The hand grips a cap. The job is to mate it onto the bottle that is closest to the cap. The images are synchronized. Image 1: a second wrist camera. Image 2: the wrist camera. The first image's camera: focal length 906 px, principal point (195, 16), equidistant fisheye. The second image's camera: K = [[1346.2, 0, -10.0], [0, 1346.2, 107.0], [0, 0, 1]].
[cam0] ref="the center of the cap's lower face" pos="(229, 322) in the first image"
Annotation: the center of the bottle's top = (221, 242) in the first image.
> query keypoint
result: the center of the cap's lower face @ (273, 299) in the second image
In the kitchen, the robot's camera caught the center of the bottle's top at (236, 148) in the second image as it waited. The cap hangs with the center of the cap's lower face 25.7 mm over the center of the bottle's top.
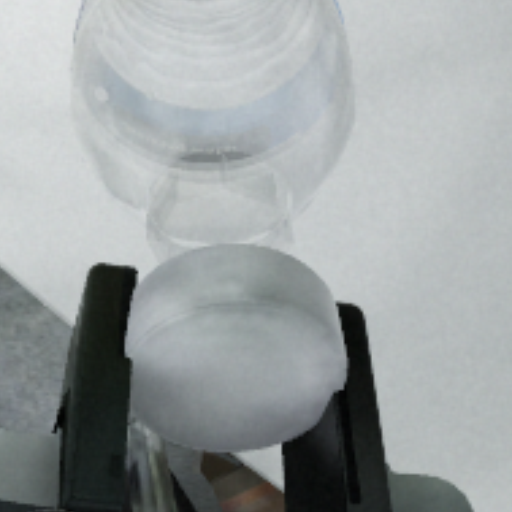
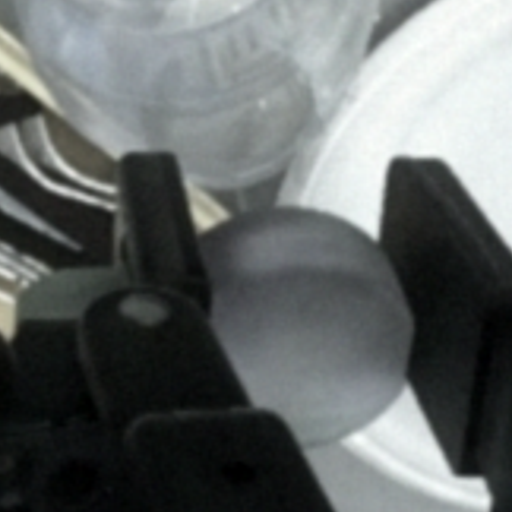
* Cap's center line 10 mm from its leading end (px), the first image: (233, 374)
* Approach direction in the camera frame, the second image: [0.01, -0.50, 0.86]
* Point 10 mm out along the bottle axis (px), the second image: (247, 189)

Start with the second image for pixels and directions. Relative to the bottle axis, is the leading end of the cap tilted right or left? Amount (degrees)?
0 degrees
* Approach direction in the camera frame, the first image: [-0.01, -0.42, 0.91]
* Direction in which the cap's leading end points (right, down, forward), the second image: [0.00, -0.51, 0.86]
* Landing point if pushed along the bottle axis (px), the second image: (242, 185)
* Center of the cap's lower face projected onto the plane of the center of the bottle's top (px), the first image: (223, 212)
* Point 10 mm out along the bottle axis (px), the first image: (224, 282)

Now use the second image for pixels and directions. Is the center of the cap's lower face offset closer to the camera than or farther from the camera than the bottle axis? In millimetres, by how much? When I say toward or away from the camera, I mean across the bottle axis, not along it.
6 mm farther
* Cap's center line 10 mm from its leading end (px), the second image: (289, 353)
